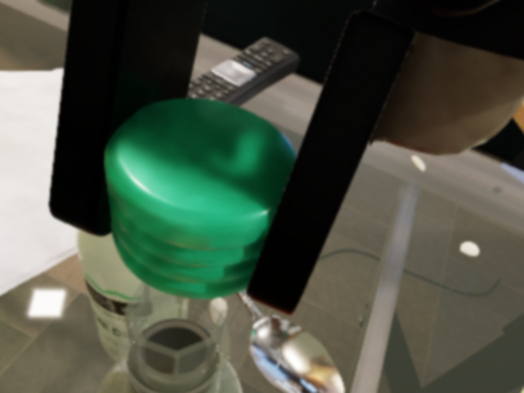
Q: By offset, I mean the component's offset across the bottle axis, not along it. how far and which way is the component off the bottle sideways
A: 2.5 mm right
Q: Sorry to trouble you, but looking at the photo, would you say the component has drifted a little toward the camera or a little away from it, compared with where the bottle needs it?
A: away
